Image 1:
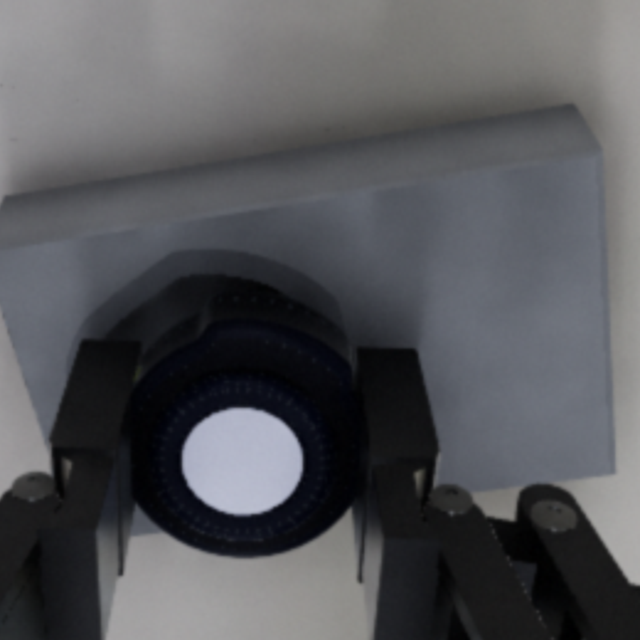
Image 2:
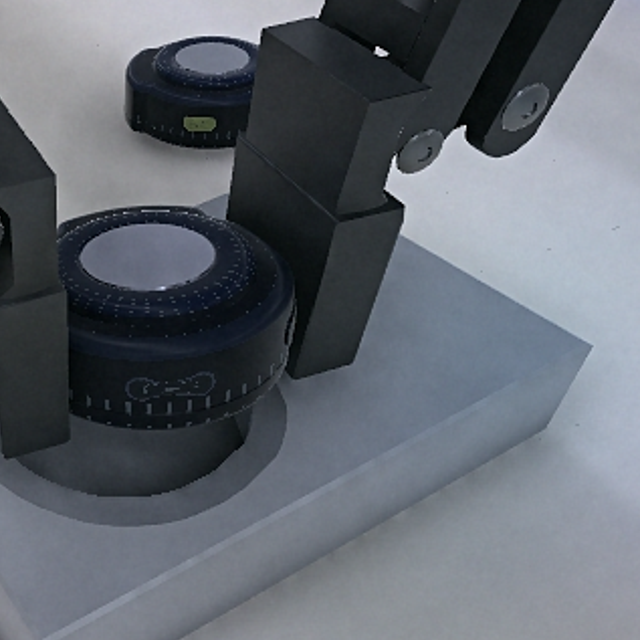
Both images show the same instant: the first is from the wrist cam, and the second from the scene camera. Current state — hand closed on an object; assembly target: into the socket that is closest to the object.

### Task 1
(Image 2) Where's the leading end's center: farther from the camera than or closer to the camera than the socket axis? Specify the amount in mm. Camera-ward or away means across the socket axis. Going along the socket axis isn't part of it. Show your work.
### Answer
Image 2: leading end at x=146, y=342, socket at x=111, y=384
Image 1: leading end at x=247, y=405, socket at x=214, y=385
Let g be the gap along the axis, d the offset away from image 2's camera, and s the offset to the right in image 2
s ≈ 3.6 mm
In image 2 it looks 5.0 mm out along the axis: 0.7 g + 0.72 d - 0.02 s = 5.0
In image 1 it looks 2.2 mm out along the axis: 0.57 g - 0.75 d + 0.33 s = 2.2
Solving: g = 4.8 mm, d = 2.3 mm
Answer: 2.3 mm farther
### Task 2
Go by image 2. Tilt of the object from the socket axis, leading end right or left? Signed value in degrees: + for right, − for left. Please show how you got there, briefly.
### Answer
Leading end at x=146, y=342
10 mm back along its center line: x=145, y=267
If it were straight, that would be at x=152, y=274
The difference has a component of 7.3 px left
At about 9.6 px/mm, that's 7.3 / 9.6 = 0.8 mm
Its tail end leans asin(0.8 / 10) = 5° that way, so its leading end points right
Answer: +5
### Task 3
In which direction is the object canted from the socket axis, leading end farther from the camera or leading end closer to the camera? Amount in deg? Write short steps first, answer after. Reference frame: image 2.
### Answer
If it were straight, the object would be seen about 47° from end-on
It's seen about 55° from end-on
Its tail end leans 55 - 47 = 8° farther from the camera, so its leading end points closer to the camera
Answer: 8° closer
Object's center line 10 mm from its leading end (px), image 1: x=245, y=446
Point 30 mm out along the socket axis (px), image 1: x=202, y=551
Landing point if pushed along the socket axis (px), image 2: x=143, y=372
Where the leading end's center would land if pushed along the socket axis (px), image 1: x=248, y=383
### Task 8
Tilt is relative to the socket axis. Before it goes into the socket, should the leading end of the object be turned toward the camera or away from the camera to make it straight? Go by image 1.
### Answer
toward
